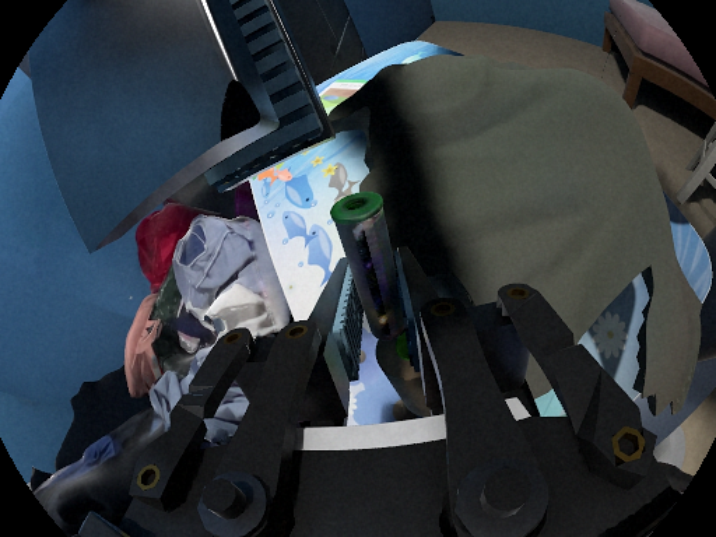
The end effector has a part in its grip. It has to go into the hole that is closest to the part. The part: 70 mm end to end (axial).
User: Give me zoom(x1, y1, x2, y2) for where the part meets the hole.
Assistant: zoom(270, 180, 480, 390)
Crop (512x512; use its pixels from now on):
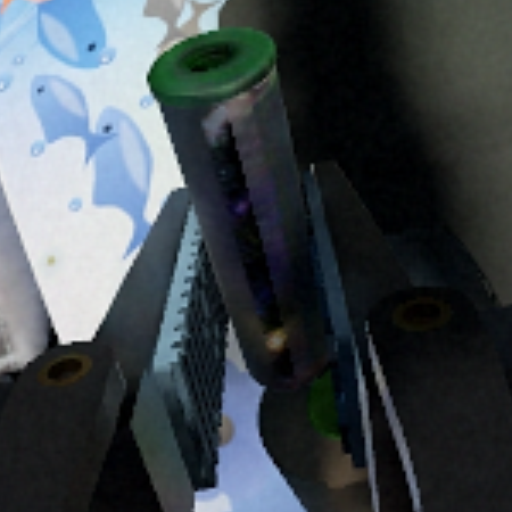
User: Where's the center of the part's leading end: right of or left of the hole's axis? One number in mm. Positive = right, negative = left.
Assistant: -8.6
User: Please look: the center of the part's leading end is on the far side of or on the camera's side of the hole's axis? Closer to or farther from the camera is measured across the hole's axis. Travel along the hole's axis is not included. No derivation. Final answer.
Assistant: Far side
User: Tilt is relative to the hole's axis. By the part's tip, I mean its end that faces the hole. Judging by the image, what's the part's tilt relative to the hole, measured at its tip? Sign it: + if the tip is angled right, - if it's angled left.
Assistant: -9°
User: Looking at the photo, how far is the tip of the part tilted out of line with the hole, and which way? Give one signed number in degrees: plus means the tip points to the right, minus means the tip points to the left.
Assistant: -9°
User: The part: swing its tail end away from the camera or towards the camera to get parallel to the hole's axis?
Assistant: Away
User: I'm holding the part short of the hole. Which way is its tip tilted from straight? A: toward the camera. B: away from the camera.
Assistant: B
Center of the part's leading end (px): (288, 358)
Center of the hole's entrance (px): (351, 396)
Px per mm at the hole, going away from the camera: 3.6
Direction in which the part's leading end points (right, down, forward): [0.22, 0.75, 0.62]
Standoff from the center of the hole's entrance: 12.2 mm
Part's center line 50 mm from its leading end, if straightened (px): (193, 169)
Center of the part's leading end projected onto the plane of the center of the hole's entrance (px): (305, 391)
